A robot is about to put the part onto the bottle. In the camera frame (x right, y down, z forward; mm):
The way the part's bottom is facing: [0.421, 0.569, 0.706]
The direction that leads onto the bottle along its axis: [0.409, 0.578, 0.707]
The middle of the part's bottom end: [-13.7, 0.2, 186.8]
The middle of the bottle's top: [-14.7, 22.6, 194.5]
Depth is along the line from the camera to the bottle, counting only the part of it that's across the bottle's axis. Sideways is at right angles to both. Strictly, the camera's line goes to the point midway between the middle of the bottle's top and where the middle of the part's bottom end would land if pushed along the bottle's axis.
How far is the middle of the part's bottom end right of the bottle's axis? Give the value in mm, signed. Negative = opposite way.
14.5
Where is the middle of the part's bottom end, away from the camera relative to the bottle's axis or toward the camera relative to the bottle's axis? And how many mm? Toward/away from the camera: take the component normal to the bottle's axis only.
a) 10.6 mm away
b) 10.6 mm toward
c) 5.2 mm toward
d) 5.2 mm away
d
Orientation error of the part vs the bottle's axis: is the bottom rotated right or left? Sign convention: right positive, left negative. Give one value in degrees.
1
